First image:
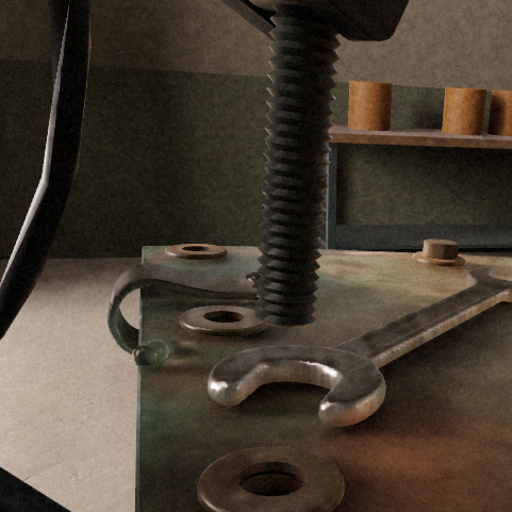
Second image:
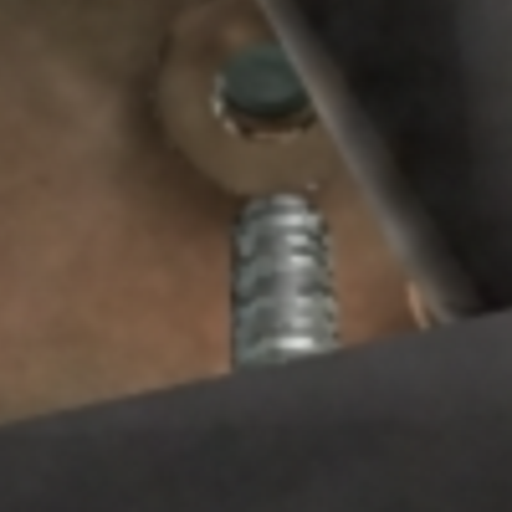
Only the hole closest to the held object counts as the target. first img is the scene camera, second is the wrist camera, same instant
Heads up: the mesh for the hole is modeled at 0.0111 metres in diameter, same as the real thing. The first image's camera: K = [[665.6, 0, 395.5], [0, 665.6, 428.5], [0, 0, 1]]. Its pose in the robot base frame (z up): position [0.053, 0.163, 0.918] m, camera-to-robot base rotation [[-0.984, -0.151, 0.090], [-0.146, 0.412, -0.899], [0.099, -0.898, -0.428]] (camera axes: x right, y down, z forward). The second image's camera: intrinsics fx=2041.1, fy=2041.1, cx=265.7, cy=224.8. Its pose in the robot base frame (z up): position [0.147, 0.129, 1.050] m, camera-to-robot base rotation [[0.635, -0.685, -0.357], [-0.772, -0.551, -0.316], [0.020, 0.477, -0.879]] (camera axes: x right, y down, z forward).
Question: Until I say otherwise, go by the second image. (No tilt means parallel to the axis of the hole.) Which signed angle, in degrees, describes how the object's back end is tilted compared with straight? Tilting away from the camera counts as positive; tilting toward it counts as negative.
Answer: +2.7°

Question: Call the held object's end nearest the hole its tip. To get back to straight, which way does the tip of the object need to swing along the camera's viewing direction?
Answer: Away from the camera

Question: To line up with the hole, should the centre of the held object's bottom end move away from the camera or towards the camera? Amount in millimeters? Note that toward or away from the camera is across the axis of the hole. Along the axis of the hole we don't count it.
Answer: 1.6 mm towards

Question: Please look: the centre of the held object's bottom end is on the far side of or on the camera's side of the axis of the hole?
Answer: far side
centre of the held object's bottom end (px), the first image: [284, 321]
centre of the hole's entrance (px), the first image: [272, 479]
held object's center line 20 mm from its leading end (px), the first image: [295, 180]
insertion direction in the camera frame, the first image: [-0.10, 0.90, 0.43]
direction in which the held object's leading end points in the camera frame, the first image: [-0.14, 0.90, 0.40]
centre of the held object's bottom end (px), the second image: [279, 234]
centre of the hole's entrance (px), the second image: [269, 93]
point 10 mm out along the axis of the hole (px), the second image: [271, 137]
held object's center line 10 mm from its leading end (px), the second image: [282, 295]
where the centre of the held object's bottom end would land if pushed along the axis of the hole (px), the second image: [272, 108]
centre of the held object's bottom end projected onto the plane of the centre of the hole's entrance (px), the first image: [280, 476]
